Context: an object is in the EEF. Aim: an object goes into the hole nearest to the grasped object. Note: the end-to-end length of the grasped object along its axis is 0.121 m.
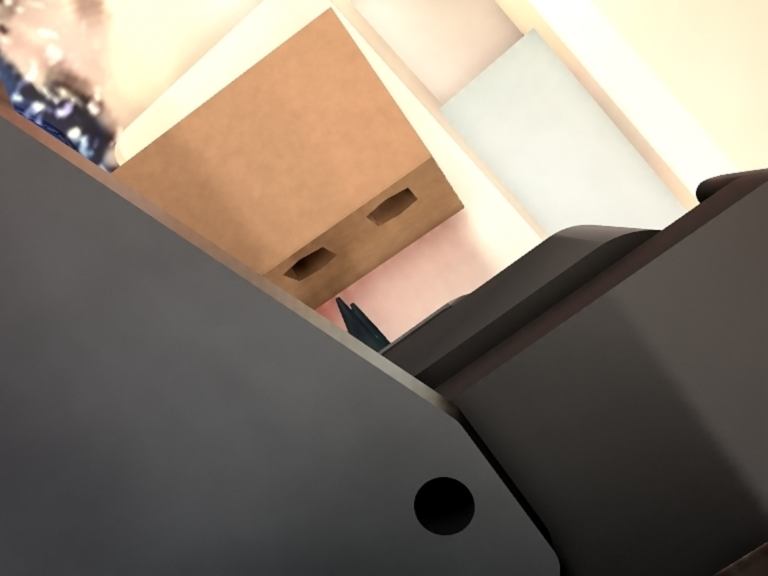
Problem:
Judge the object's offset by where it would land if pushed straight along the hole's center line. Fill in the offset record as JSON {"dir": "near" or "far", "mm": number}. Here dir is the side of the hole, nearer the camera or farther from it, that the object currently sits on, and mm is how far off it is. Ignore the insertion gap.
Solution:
{"dir": "near", "mm": 3}
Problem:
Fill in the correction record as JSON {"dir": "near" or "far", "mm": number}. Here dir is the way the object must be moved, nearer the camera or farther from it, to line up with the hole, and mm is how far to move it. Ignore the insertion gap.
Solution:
{"dir": "far", "mm": 3}
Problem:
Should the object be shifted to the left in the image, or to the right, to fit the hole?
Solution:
It should be shifted to the left.
